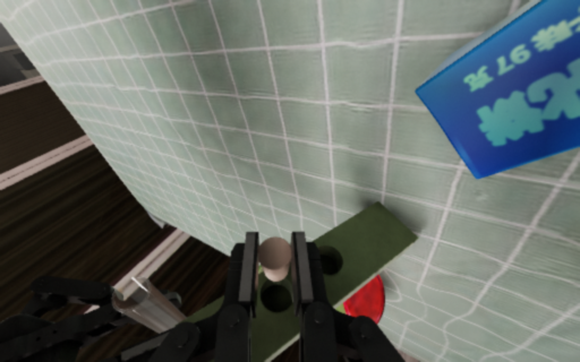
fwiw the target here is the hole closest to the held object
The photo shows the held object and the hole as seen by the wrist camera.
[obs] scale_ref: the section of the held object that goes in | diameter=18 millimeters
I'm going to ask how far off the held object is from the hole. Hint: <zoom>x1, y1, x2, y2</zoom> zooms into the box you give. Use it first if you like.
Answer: <zoom>230, 210, 350, 330</zoom>
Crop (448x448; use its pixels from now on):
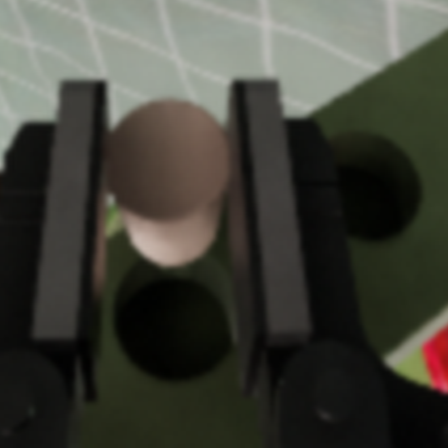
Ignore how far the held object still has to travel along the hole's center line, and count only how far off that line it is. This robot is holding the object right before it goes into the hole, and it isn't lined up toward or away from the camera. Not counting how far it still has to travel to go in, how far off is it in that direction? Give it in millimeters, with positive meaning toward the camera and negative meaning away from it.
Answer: -11 mm
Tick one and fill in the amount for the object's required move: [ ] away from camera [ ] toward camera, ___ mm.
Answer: Toward camera, 11 mm
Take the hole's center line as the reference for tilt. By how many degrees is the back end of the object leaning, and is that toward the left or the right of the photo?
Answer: 3.9°, toward the left.
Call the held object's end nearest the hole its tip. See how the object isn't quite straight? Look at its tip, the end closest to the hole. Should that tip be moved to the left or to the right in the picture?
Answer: Left
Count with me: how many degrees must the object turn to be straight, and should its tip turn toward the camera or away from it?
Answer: 3.3 degrees, toward the camera.
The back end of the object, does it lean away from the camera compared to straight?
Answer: No
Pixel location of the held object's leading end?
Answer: (173, 218)
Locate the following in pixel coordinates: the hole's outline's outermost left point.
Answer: (113, 303)
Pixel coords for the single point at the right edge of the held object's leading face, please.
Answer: (219, 223)
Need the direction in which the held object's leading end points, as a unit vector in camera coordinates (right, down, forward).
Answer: [-0.01, 0.63, 0.77]
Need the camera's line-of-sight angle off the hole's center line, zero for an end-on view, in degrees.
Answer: 17.2°
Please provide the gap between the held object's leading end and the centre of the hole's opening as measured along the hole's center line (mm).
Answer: 12 mm
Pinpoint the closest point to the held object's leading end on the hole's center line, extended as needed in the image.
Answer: (180, 286)
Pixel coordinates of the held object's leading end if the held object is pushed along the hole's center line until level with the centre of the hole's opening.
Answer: (170, 245)
